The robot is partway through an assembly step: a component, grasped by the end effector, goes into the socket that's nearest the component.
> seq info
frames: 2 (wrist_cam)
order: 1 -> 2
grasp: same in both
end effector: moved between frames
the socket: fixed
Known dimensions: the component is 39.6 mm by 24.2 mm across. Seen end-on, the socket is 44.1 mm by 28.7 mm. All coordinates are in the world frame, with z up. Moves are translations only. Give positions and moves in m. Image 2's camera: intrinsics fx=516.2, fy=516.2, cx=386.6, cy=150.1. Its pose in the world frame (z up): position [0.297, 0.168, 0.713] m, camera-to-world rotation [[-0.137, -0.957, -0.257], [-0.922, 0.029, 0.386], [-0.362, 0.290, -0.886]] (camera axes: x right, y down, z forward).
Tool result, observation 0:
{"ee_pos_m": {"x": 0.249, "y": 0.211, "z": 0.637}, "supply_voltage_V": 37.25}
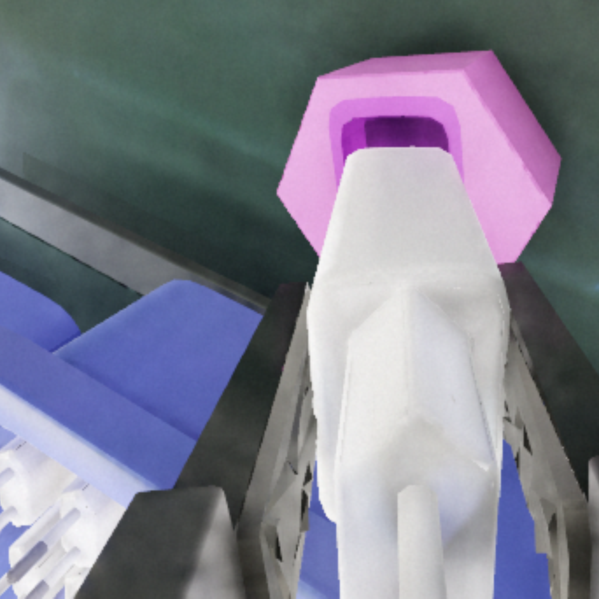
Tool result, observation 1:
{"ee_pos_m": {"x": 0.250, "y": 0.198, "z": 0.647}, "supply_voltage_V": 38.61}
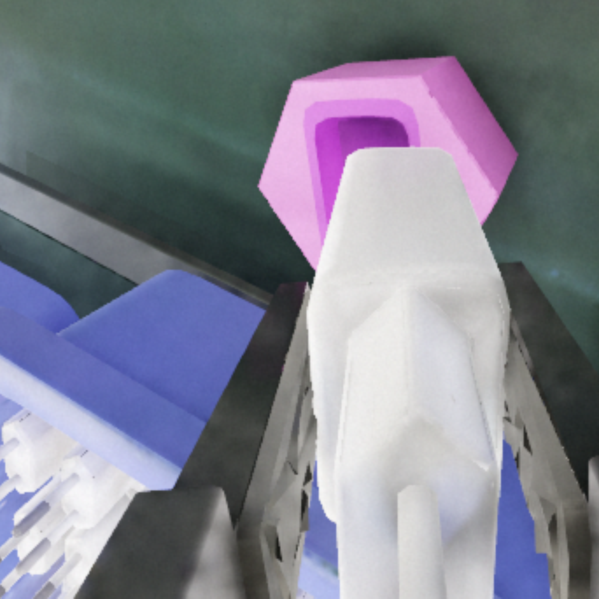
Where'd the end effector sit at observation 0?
{"x": 0.249, "y": 0.211, "z": 0.637}

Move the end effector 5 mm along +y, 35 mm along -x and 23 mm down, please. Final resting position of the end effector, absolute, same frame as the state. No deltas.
{"x": 0.215, "y": 0.203, "z": 0.624}
